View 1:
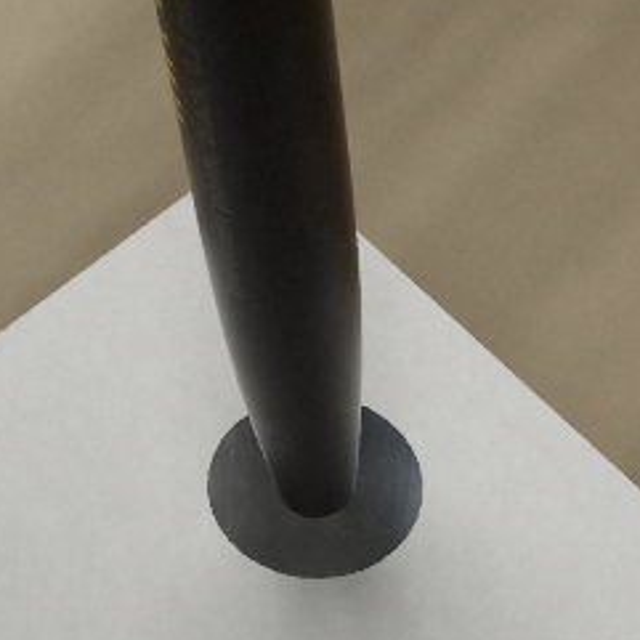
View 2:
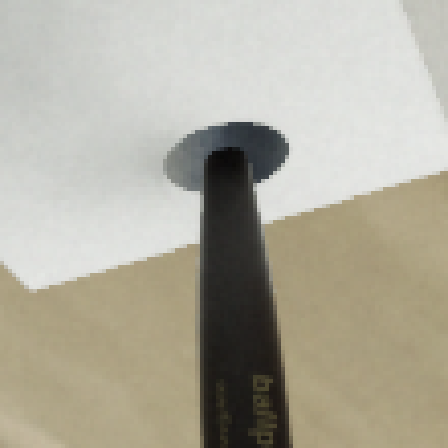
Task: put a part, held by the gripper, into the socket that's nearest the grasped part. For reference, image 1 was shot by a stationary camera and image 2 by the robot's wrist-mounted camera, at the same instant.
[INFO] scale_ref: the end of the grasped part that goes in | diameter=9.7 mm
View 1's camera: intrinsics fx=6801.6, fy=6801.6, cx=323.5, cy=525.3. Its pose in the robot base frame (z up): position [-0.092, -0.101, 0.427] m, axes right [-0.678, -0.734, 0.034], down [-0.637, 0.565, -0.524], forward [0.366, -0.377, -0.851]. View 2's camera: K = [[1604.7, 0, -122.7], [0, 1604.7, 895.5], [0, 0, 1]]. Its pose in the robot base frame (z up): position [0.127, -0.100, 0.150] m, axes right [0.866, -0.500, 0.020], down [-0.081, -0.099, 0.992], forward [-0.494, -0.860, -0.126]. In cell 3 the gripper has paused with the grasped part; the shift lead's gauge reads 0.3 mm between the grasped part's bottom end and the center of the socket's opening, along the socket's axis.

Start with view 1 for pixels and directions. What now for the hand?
Swing the part's tail end 6° to the right and 2° further from the camera, pivoting on its leading end. Then slide it straight in.
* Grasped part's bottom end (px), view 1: x=316, y=484
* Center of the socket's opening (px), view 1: x=315, y=486
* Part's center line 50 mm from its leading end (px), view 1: x=254, y=70
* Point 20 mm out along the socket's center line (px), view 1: x=325, y=321
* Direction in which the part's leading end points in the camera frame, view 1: [0.07, 0.49, 0.87]
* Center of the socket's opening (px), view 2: x=226, y=159
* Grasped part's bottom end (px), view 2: x=225, y=162
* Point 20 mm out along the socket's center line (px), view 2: x=234, y=320
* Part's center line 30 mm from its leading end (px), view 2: x=242, y=392
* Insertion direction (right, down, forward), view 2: [-0.02, -0.99, 0.13]
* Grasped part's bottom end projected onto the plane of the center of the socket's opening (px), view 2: x=225, y=159
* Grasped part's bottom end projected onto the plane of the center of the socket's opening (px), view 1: x=316, y=486
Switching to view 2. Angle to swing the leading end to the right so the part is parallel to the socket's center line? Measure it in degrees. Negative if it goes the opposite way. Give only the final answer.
1
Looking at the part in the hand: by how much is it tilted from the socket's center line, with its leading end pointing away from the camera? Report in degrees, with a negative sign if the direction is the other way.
6
